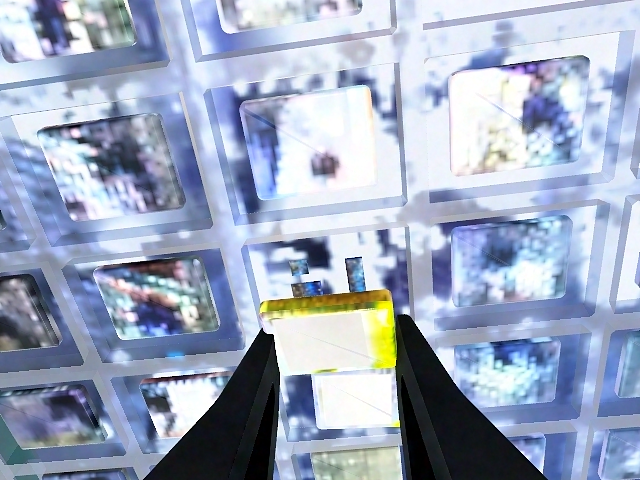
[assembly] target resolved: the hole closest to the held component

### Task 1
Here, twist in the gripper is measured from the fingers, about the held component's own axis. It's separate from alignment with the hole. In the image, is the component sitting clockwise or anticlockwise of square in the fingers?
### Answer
anticlockwise
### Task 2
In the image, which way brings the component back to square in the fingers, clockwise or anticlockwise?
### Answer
clockwise
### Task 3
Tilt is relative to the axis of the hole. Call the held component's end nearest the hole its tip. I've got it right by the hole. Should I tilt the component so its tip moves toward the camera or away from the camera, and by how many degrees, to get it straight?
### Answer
Tip away from the camera, 13°
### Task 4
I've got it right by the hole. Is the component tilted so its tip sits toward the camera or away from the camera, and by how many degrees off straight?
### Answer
Tip toward the camera, 13°
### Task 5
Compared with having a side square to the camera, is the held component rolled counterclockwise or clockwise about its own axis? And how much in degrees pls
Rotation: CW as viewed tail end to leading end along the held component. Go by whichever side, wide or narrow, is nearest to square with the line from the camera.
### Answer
counterclockwise, 8 degrees
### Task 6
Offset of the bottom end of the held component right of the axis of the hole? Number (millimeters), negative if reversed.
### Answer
-0.1
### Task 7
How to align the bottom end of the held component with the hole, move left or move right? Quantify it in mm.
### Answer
right, 0.1 mm
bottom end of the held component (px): (331, 326)
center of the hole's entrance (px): (331, 291)
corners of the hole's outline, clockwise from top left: (239, 245), (409, 226), (416, 333), (264, 348)
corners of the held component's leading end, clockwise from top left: (259, 298), (390, 286), (397, 352), (281, 361)
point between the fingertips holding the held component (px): (336, 333)
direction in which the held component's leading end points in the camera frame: [0.02, -0.66, 0.75]
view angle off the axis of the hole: 34 degrees
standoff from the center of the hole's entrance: 16.5 mm
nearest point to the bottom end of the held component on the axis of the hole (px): (331, 327)
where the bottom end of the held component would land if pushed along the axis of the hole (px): (331, 290)
